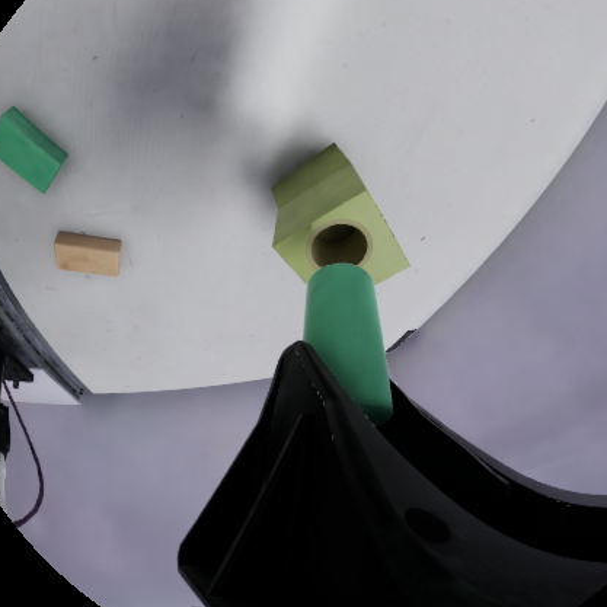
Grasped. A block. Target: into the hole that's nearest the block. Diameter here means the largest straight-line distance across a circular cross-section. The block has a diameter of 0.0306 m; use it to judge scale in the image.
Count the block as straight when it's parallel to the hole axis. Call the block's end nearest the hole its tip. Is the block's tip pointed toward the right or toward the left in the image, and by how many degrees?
Toward the right, 6°

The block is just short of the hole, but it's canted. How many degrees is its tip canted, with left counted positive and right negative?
-6°

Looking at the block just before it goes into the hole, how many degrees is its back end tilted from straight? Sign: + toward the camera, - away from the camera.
-2°

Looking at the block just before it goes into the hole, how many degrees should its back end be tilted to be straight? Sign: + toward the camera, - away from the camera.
+2°

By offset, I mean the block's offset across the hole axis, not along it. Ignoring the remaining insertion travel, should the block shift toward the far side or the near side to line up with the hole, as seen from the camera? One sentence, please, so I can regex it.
It should shift toward the far side.

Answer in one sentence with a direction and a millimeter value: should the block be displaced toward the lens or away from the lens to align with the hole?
It should be displaced 6.2 mm away from the lens.

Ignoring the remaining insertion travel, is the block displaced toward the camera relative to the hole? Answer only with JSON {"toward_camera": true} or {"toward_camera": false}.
{"toward_camera": true}

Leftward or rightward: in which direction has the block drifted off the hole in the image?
Leftward

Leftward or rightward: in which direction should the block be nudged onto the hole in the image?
Rightward

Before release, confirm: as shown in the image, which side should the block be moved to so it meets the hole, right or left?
Right
